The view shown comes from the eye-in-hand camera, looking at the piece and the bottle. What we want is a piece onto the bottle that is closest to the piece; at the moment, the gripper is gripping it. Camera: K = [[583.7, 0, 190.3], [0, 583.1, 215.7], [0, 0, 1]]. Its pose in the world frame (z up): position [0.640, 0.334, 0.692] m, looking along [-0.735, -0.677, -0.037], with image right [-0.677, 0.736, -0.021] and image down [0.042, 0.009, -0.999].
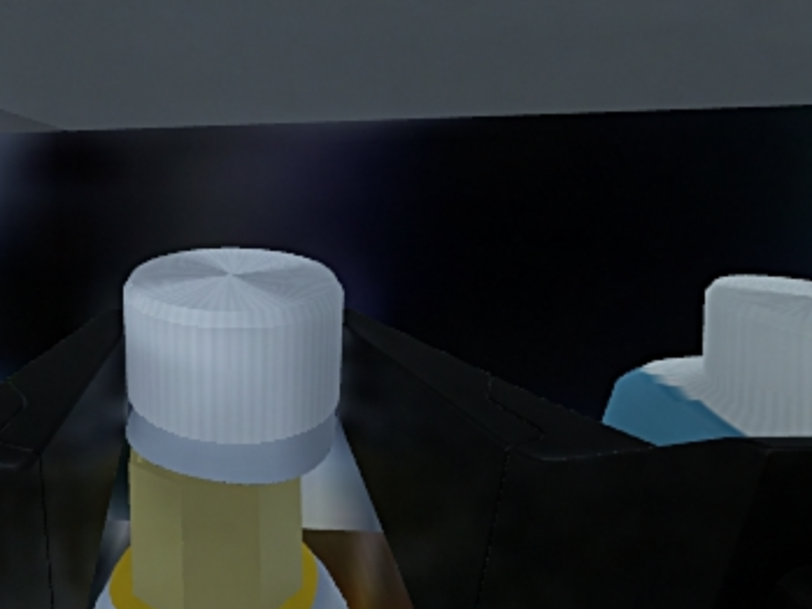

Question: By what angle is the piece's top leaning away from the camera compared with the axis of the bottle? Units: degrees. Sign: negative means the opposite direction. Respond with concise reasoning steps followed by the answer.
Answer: If it were straight, the piece would be seen about 69° from end-on
It's seen about 59° from end-on
Its top leans 69 - 59 = 10° towards the camera, so its bottom points away from the camera
Answer: -10
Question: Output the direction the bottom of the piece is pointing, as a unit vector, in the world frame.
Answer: [-0.12, -0.12, -0.99]
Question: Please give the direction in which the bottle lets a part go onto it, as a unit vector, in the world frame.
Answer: [0.00, 0.00, -1.00]
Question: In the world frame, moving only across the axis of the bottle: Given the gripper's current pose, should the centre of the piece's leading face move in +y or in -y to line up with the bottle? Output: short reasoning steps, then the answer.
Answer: Move right ≈ -3.5 mm, along [-0.64, 0.77, 0.00]
Move away from the camera ≈ 0.3 mm, along [-0.77, -0.64, 0.00]
y: -3.5 × 0.77 + 0.3 × -0.64 = -2.9 mm
Answer: -y
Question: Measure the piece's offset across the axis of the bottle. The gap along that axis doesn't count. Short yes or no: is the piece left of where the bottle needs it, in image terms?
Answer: No
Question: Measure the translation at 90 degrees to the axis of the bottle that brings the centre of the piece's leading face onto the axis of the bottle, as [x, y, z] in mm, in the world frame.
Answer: [2.0, -2.8, 0.0]
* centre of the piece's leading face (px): (232, 416)
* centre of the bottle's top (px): (213, 444)
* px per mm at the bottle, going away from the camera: 2.4
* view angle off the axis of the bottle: 66 degrees
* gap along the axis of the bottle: 5.2 mm
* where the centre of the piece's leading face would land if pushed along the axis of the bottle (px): (232, 445)
